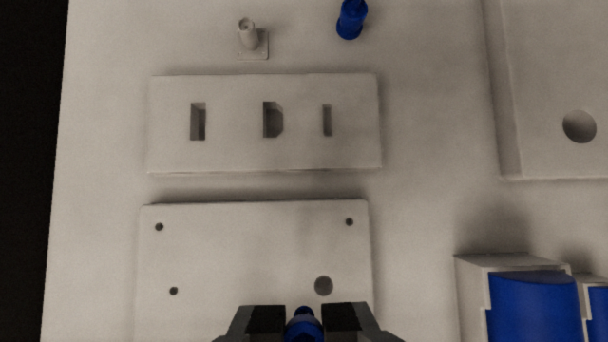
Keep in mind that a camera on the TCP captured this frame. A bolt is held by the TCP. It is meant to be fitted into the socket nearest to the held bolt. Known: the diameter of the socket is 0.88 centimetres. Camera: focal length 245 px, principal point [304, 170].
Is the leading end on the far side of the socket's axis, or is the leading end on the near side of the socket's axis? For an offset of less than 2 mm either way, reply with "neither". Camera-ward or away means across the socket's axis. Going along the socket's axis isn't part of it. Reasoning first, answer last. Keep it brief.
Leading end at [304, 316], socket at [323, 285]
Gap along the axis ≈ 17.6 mm
Pushed straight in, it lands at [303, 298]
Its miss has a component of 8.9 px to the far side
Scale that way ≈ 2.25 px/mm
Offset = 8.9 / 2.25 = 4.0 mm
Final answer: far side
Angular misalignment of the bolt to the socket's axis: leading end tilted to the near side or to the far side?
far side
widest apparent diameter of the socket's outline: 20 px
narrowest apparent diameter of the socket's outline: 19 px
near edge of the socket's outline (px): [322, 275]
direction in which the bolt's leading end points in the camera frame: [0.00, 0.27, 0.96]
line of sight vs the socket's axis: 20°
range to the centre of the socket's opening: 12.7 cm
